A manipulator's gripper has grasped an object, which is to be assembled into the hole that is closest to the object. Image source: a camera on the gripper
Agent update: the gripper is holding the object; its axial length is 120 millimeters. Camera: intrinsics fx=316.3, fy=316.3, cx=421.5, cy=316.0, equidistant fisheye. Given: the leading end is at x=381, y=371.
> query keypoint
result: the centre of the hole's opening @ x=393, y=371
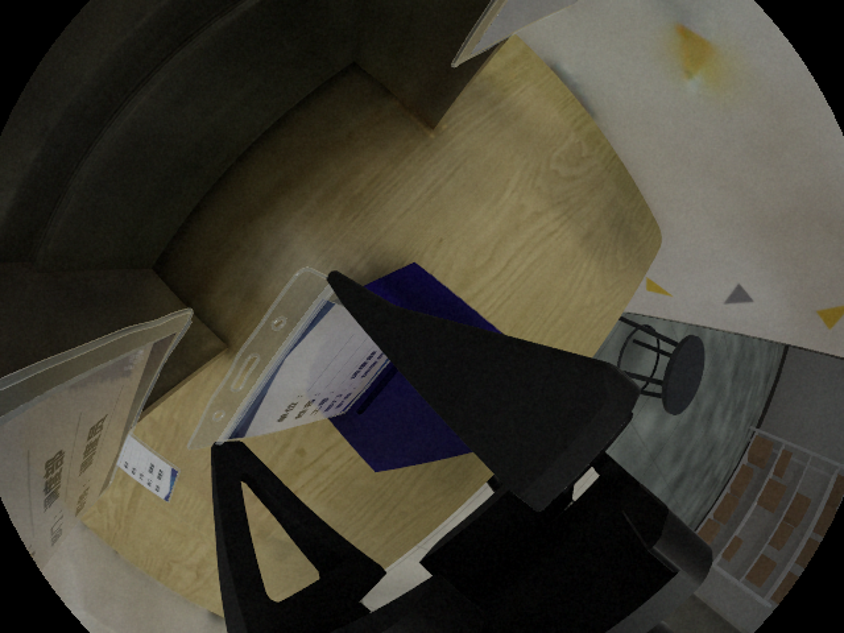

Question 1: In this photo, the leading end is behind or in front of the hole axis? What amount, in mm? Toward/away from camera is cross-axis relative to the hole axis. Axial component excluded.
behind, 4.3 mm

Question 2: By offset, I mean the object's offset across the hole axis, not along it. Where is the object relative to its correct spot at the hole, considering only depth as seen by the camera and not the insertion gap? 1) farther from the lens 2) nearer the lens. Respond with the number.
1

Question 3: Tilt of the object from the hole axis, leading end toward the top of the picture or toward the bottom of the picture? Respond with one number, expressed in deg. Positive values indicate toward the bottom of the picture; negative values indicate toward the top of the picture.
1

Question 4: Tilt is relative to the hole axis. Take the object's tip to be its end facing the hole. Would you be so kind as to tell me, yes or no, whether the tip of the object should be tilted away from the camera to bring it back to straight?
No

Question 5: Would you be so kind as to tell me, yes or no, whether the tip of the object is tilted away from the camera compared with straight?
Yes
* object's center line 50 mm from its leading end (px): x=343, y=372
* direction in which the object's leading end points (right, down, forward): [0.24, 0.15, 0.96]
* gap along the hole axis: 7.1 mm
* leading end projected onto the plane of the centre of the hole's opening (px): x=386, y=370
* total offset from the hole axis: 4.5 mm
